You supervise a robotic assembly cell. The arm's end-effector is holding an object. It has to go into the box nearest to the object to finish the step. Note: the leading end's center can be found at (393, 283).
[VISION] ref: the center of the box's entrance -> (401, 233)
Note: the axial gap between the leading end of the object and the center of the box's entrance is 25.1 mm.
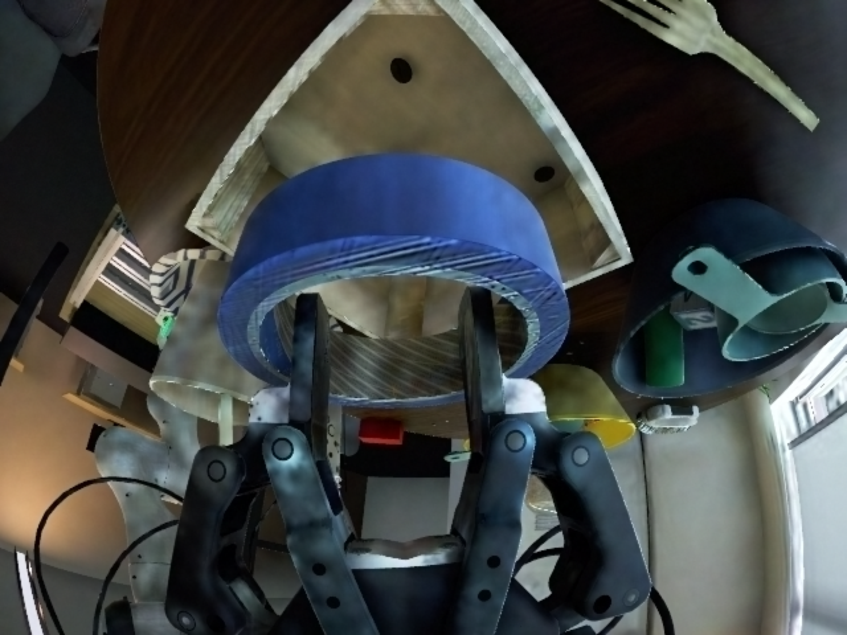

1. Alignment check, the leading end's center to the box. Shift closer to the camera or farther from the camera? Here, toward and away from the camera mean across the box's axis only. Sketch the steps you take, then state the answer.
Leading end at (393, 283), box at (401, 233)
Gap along the axis ≈ 25.1 mm
Pushed straight in, it lands at (401, 228)
Its miss has a component of 4.4 px closer to the camera
Scale that way ≈ 2.01 px/mm
Offset = 4.4 / 2.01 = 2.2 mm
So: farther
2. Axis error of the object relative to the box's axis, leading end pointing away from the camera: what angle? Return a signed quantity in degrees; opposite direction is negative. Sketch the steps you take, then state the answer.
Leading end at (393, 283)
20 mm back along its center line: (394, 340)
If it were straight, that would be at (385, 338)
The difference has a component of 1.0 px farther from the camera
At about 1.74 px/mm, that's 1.0 / 1.74 = 0.6 mm
Its rear end leans asin(0.6 / 20) = 2° that way, so its leading end points closer to the camera
So: -2
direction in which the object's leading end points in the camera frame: [-0.05, -0.86, 0.51]
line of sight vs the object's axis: 54 degrees
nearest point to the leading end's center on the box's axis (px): (393, 287)
